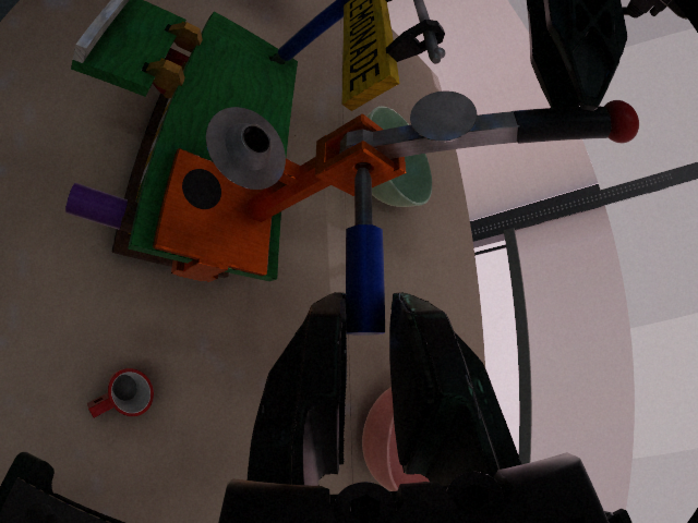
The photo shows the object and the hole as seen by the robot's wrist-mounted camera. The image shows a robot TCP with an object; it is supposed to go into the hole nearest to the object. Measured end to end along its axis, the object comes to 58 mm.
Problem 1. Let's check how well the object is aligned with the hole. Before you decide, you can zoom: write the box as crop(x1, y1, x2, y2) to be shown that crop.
crop(310, 130, 430, 250)
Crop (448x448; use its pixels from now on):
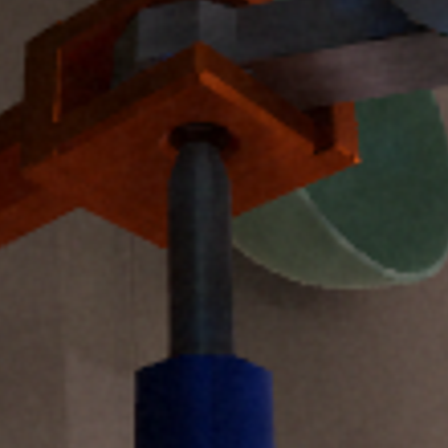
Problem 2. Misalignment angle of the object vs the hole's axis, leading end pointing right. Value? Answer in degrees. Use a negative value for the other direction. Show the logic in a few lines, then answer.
Leading end at (198, 149)
20 mm back along its center line: (201, 335)
If it were straight, that would be at (201, 334)
The difference has a component of 0.2 px right
At about 11.02 px/mm, that's 0.2 / 11.02 = 0.0 mm
Its back end leans asin(0.0 / 20) = 0° that way
So: 0
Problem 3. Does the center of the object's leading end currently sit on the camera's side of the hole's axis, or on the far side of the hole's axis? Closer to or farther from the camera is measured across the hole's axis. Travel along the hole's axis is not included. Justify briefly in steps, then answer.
Leading end at (198, 149), hole at (199, 143)
Gap along the axis ≈ 3.7 mm
Pushed straight in, it lands at (197, 118)
Its miss has a component of 25.5 px towards the camera
Scale that way ≈ 5.44 px/mm
Offset = 25.5 / 5.44 = 4.7 mm
So: camera's side
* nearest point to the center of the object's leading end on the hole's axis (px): (200, 174)
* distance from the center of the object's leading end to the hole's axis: 4.7 mm
